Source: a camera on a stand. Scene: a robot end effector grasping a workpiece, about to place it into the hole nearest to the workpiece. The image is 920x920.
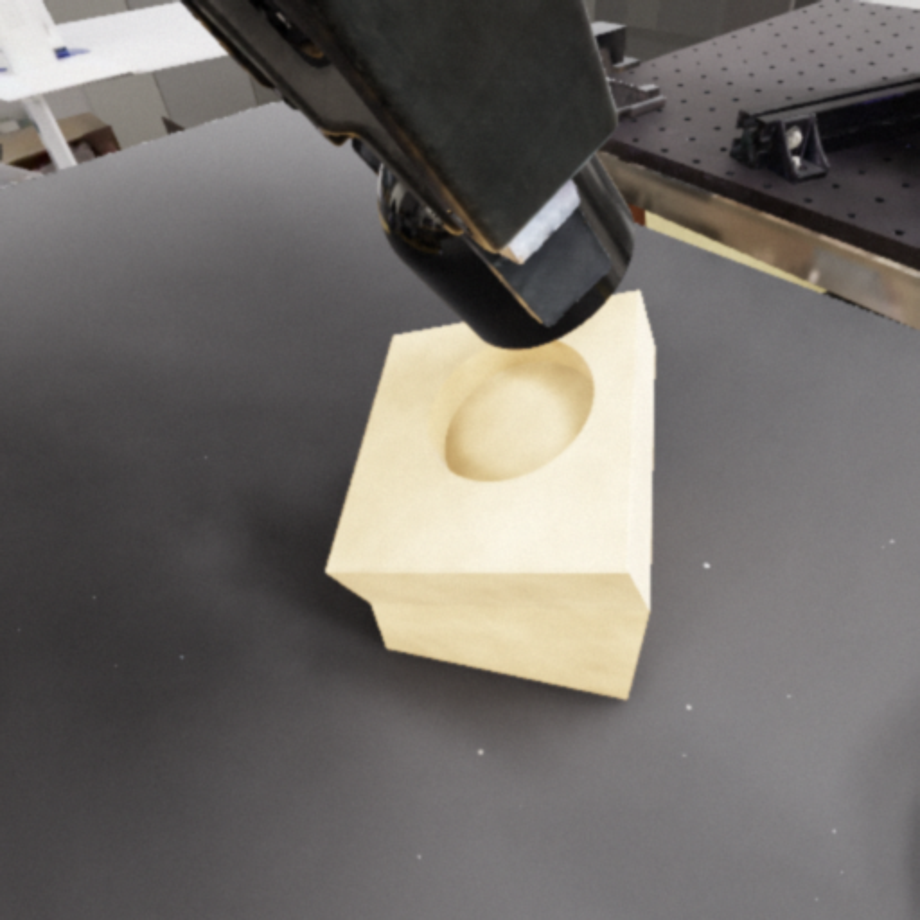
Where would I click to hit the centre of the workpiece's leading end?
(543, 266)
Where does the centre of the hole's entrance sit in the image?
(506, 404)
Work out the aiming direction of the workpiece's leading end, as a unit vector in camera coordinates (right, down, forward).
[0.56, 0.36, 0.74]
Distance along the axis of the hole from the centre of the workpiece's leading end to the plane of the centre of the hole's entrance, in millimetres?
30.8 mm
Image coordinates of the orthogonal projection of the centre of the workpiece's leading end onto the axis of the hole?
(467, 339)
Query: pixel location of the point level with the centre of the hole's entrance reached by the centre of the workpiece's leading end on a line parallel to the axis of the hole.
(573, 338)
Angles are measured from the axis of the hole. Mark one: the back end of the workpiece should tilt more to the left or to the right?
right
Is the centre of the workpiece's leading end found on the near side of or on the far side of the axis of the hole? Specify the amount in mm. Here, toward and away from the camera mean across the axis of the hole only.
Far side, 12.4 mm
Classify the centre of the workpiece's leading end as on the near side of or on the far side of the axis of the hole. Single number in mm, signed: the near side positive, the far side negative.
-12.4
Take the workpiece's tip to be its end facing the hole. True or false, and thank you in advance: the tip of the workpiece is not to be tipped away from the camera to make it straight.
True
